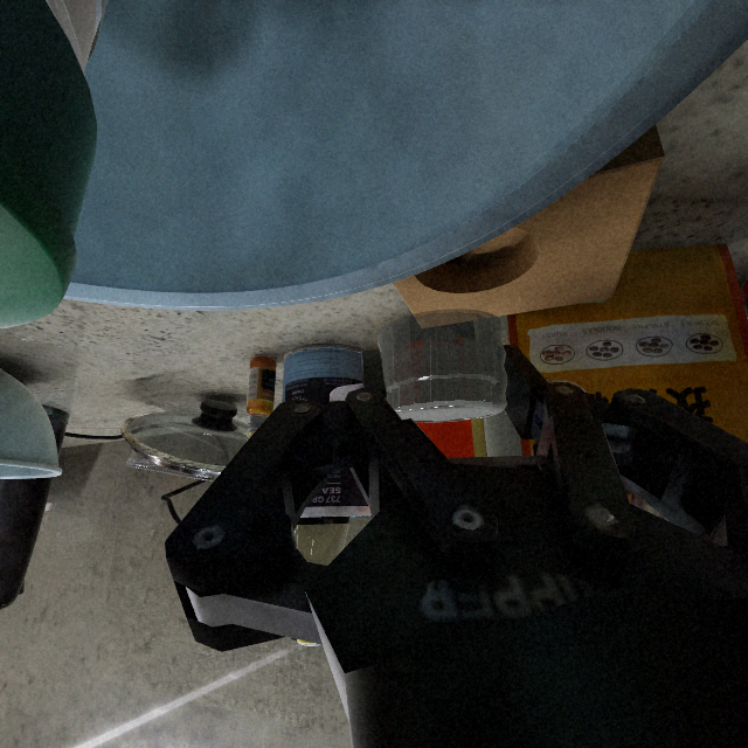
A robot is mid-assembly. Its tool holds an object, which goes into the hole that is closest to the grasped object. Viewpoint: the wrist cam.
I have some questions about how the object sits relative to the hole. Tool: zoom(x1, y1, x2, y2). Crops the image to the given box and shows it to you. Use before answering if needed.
zoom(230, 150, 600, 520)
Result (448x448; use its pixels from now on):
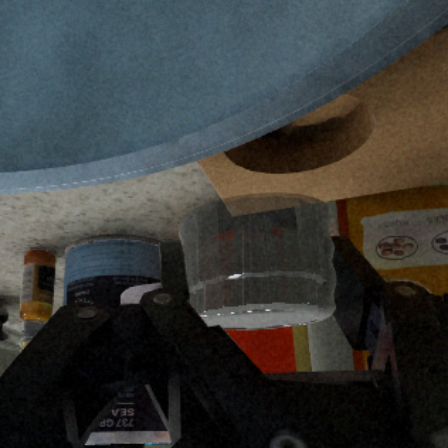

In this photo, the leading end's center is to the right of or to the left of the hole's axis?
Left

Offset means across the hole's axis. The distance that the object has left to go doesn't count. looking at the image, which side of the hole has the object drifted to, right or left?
left
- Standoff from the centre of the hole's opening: 29 mm
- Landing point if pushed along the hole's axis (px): (247, 144)

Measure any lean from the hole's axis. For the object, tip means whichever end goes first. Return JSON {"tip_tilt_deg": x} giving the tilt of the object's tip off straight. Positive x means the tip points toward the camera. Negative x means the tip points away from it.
{"tip_tilt_deg": 5}

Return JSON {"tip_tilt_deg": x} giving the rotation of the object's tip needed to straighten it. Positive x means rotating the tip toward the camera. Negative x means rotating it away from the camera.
{"tip_tilt_deg": -5}
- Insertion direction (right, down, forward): [-0.02, -0.95, 0.31]
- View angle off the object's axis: 71 degrees
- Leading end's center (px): (252, 219)
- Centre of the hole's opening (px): (295, 137)
